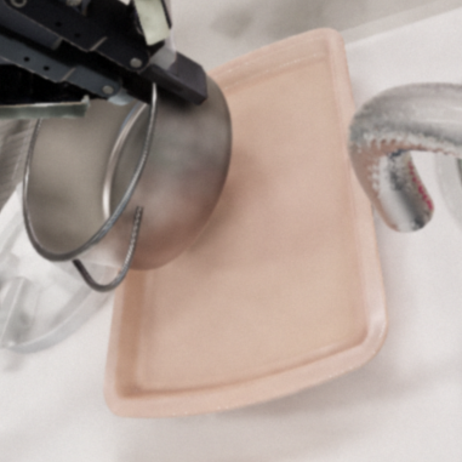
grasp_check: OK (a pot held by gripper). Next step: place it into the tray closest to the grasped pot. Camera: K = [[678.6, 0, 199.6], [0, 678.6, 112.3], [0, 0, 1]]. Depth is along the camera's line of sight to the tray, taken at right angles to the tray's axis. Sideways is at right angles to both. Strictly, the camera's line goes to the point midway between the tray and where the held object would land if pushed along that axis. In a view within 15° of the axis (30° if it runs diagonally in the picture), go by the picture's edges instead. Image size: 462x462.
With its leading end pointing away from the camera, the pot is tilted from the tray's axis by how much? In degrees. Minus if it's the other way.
-1

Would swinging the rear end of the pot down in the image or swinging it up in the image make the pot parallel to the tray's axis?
Up

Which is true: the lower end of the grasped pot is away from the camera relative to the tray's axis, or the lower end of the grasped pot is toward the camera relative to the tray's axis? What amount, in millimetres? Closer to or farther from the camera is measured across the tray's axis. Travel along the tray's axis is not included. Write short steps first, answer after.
Leading end at [166, 168], tray at [230, 198]
Gap along the axis ≈ 25.2 mm
Pushed straight in, it lands at [192, 192]
Its miss has a component of 32.7 px away from the camera
Scale that way ≈ 1.22 px/mm
Offset = 32.7 / 1.22 = 26.8 mm
Answer: Away, 26.8 mm
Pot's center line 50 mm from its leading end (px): [89, 142]
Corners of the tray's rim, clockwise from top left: [147, 106], [328, 27], [374, 357], [109, 412]
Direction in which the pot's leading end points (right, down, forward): [0.75, 0.32, 0.58]
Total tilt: 20°
